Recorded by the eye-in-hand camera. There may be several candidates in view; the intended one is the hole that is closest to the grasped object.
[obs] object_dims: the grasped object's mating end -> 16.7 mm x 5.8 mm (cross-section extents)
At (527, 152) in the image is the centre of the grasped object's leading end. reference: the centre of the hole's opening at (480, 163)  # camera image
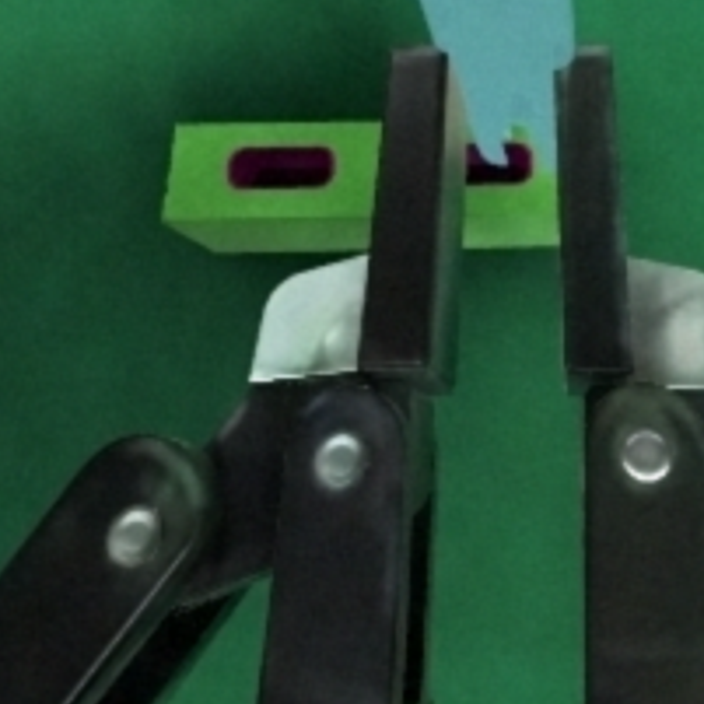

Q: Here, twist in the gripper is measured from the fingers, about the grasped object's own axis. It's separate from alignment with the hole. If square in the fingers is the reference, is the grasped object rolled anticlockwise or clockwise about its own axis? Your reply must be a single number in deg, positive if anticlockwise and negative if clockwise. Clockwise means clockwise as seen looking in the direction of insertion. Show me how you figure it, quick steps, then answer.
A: Across its leading end, its midline runs from (482, 145) to (572, 159)
Square in the fingers, that would run from (481, 153) to (573, 151)
So it's rolled about 10° clockwise
=> -10
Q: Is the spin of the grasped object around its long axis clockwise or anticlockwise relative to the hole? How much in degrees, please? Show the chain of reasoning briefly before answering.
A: Across its leading end, its midline runs from (482, 145) to (572, 159)
Matched to the hole, that would run from (481, 154) to (573, 150)
So it's rolled about 11° clockwise
=> 11 degrees clockwise
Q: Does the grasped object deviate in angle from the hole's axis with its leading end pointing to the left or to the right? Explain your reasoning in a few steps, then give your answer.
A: Leading end at (527, 152)
50 mm back along its center line: (505, 50)
If it were straight, that would be at (541, 44)
The difference has a component of 36.0 px to the left
At about 8.1 px/mm, that's 36.0 / 8.1 = 4.4 mm
Its tail end leans asin(4.4 / 50) = 5° that way, so its leading end points to the right
=> right
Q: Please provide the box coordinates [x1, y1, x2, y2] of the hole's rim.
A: [431, 144, 528, 183]
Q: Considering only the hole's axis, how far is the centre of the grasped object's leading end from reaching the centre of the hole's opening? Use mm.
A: Unclear from nearly end-on: about 8 to 26 mm. A look from the side would settle it.
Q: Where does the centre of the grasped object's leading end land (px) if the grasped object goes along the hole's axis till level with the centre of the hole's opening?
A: (525, 167)
